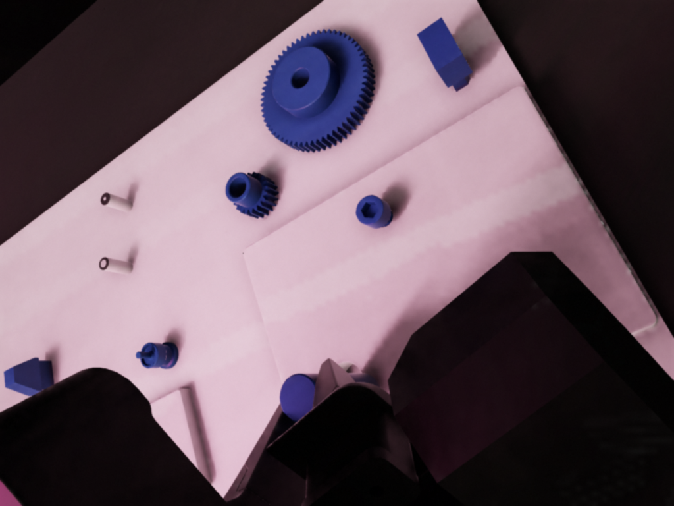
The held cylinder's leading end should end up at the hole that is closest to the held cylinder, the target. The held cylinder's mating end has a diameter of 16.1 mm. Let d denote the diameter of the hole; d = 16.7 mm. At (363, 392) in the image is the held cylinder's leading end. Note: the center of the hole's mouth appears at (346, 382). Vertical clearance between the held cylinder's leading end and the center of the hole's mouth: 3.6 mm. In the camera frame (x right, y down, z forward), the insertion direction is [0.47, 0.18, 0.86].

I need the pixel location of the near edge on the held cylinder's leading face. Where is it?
(381, 391)
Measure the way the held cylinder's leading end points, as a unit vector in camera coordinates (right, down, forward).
[0.49, 0.18, 0.85]
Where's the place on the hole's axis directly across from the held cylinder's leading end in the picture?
(342, 382)
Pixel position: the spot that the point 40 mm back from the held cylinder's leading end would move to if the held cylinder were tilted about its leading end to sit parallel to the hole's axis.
(314, 397)
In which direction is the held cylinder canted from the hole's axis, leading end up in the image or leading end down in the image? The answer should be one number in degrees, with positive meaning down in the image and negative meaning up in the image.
0
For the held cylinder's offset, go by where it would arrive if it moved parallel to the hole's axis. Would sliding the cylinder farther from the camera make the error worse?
No
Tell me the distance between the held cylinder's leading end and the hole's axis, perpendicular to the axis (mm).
10.8 mm
